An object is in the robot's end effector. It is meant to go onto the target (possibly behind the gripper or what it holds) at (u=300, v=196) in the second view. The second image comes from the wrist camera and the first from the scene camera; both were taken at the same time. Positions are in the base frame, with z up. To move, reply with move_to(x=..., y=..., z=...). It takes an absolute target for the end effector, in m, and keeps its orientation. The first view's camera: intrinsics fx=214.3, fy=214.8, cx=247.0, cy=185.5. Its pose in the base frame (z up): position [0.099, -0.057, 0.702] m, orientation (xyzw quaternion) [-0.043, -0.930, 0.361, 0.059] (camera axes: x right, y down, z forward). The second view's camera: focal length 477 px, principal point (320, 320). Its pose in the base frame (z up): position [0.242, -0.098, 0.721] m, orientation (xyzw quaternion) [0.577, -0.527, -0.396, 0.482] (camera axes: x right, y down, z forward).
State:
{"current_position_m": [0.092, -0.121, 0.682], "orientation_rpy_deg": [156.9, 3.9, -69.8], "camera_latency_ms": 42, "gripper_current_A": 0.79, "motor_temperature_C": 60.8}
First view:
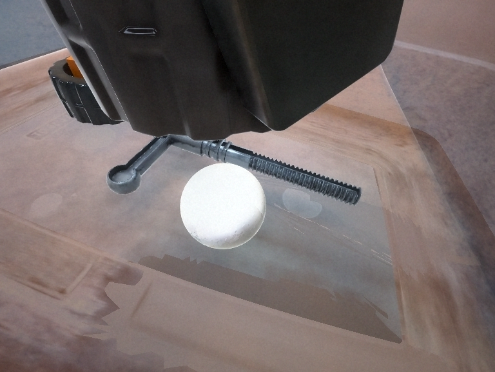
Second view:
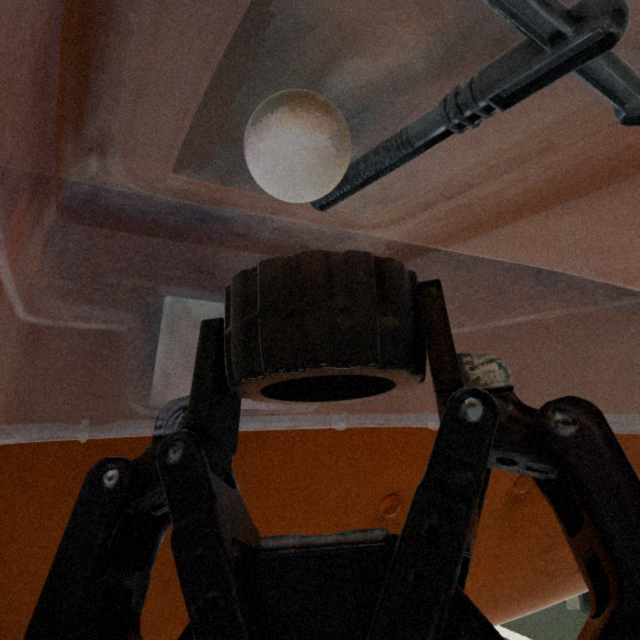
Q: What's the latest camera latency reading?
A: 42 ms

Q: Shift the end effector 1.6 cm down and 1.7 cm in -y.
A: move_to(x=0.092, y=-0.138, z=0.666)
